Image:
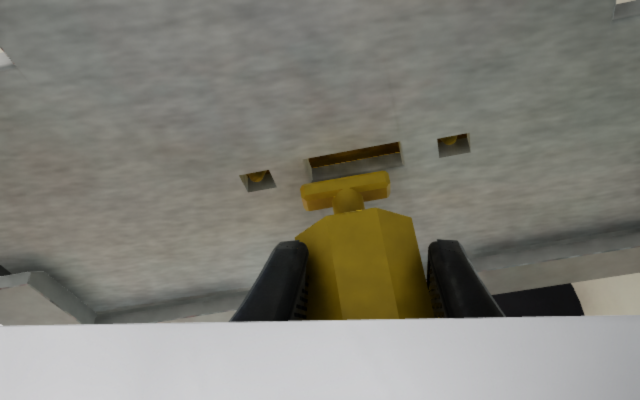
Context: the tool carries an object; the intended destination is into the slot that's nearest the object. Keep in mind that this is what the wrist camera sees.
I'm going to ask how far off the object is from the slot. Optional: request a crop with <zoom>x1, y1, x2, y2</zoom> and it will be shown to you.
<zoom>210, 100, 450, 340</zoom>
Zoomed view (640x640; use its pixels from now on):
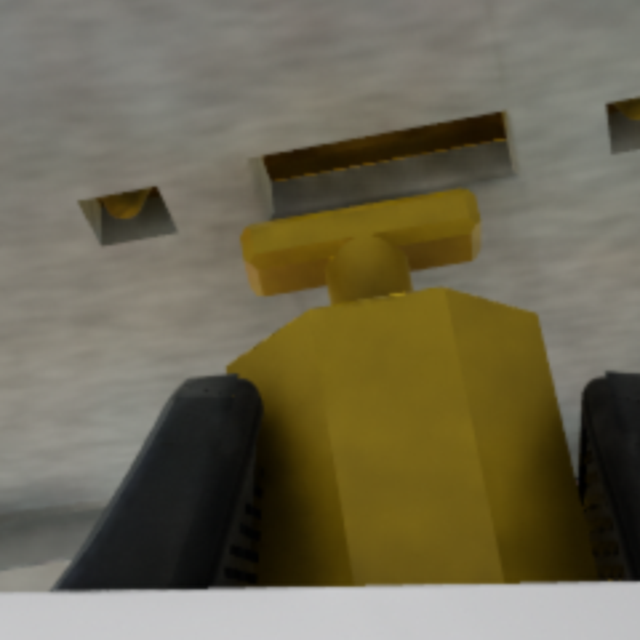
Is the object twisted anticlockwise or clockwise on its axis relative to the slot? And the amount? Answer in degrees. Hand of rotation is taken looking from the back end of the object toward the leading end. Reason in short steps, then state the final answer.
Across its leading end, its midline runs from (242, 240) to (473, 200)
Matched to the slot, that would run from (244, 246) to (472, 194)
So it's rolled about 6° clockwise
=> 6° clockwise
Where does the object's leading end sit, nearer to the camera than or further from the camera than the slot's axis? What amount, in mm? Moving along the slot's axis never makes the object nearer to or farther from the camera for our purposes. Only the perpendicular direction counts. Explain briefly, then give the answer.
Leading end at (357, 220), slot at (384, 170)
Gap along the axis ≈ 4.9 mm
Pushed straight in, it lands at (352, 174)
Its miss has a component of 0.9 px further from the camera
Scale that way ≈ 7.0 px/mm
Offset = 0.9 / 7.0 = 0.1 mm
=> 0.1 mm further
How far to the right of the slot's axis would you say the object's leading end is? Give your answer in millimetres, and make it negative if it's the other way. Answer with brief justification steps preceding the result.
Leading end at (357, 220), slot at (384, 170)
Gap along the axis ≈ 4.9 mm
Pushed straight in, it lands at (352, 174)
Its miss has a component of 31.8 px to the left
Scale that way ≈ 11.56 px/mm
Offset = 31.8 / 11.56 = 2.8 mm
=> -2.8
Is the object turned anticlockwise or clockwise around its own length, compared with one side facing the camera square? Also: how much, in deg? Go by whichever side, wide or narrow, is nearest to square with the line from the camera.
1° clockwise
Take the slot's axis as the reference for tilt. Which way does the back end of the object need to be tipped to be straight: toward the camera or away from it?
The back end needs to be tipped toward the camera.
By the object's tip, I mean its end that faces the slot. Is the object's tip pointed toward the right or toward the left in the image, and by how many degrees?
Toward the left, 4°
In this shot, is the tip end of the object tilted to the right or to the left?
It's tilted to the left.
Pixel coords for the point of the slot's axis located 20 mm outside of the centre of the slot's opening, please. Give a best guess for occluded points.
(407, 367)
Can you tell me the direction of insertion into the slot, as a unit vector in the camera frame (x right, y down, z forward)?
[-0.07, -0.82, 0.57]
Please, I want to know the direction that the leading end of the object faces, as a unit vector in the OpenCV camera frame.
[-0.14, -0.87, 0.47]
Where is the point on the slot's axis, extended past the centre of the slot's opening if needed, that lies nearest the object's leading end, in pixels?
(389, 216)
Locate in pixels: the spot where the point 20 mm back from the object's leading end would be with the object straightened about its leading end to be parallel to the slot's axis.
(379, 424)
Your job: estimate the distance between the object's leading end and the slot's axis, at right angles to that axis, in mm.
2.8
